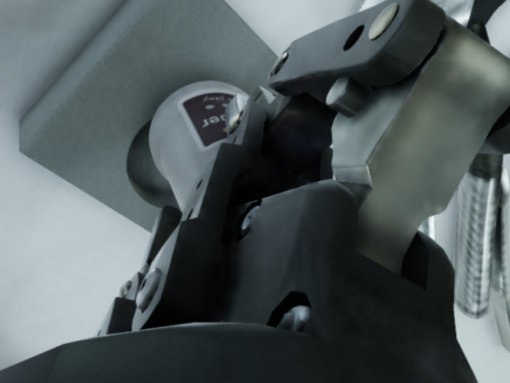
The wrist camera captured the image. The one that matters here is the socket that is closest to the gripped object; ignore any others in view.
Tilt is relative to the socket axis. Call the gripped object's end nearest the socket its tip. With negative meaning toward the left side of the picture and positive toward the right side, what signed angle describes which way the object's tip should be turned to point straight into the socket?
-5.9°

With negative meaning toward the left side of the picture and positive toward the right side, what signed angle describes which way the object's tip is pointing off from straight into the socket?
+5.9°

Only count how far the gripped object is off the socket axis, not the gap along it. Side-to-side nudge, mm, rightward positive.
-7.6 mm

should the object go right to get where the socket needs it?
no

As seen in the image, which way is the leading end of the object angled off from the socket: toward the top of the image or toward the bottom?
top

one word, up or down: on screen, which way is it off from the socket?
up
